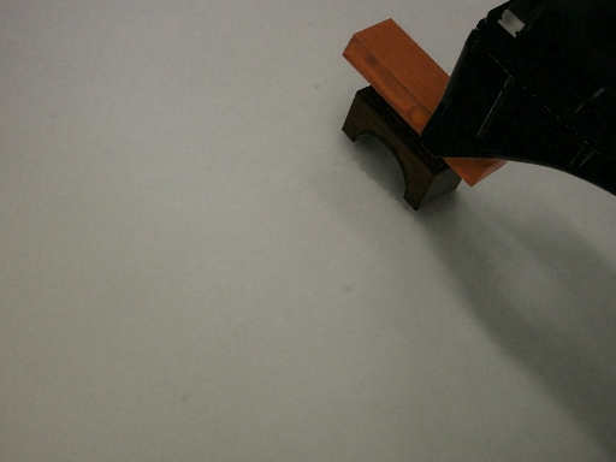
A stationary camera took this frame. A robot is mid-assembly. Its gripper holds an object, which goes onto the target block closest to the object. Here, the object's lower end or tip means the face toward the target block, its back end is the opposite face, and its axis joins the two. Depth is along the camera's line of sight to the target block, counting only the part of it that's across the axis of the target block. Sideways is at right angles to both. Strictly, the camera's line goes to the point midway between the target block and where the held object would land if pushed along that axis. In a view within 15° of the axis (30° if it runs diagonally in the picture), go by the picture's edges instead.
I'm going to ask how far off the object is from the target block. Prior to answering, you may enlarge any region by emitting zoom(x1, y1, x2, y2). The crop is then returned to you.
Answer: zoom(340, 0, 580, 240)
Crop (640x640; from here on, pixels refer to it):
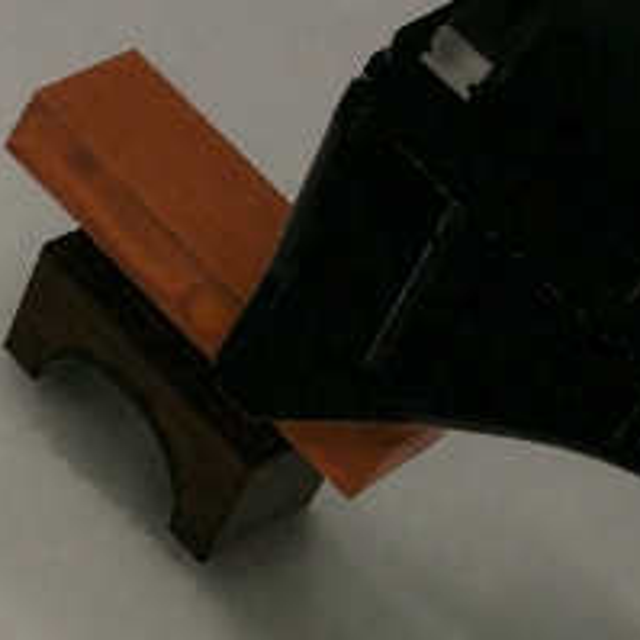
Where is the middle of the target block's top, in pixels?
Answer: (203, 325)
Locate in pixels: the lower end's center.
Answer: (219, 295)
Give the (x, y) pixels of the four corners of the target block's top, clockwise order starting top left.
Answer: (39, 241), (157, 189), (369, 409), (253, 470)
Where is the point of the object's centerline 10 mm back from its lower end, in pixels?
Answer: (245, 257)
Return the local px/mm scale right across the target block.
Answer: 5.5
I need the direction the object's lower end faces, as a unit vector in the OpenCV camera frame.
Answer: [-0.37, 0.57, 0.73]
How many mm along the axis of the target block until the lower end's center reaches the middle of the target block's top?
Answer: 12 mm
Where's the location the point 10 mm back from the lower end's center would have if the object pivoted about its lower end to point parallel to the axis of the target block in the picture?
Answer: (237, 256)
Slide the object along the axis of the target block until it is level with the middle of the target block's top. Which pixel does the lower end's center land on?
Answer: (197, 340)
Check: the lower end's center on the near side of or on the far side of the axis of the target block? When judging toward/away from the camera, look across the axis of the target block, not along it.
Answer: Near side
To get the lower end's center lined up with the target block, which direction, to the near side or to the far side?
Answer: Far side
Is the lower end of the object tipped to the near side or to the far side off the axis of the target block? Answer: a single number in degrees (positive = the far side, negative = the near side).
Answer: -5
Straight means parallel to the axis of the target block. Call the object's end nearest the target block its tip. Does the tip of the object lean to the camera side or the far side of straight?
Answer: It leans to the camera side, by 5°.
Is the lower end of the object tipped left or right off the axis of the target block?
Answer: Left
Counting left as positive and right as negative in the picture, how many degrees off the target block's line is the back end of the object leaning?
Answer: -8°
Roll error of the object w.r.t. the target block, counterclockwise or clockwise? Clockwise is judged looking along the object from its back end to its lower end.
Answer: Counterclockwise
